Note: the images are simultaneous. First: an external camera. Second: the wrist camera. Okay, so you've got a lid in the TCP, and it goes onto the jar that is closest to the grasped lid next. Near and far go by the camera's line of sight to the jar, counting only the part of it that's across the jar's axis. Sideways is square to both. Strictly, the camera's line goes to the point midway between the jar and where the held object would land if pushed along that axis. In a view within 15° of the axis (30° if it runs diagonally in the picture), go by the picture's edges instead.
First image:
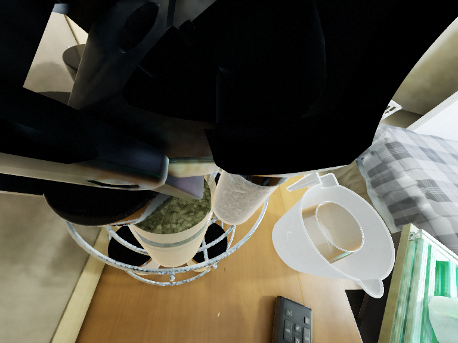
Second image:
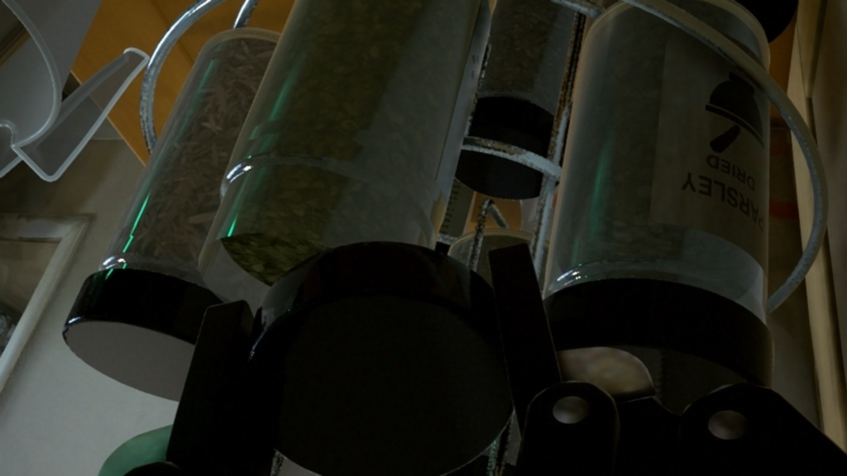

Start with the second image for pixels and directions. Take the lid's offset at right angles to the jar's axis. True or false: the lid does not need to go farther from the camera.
False
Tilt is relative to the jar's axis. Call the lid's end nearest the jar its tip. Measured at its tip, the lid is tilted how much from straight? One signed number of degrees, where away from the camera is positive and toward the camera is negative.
+25°
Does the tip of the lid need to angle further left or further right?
Further right
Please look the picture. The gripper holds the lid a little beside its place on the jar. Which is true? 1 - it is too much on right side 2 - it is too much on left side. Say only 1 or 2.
1
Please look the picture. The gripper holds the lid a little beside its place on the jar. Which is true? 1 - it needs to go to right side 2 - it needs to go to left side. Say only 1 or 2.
2
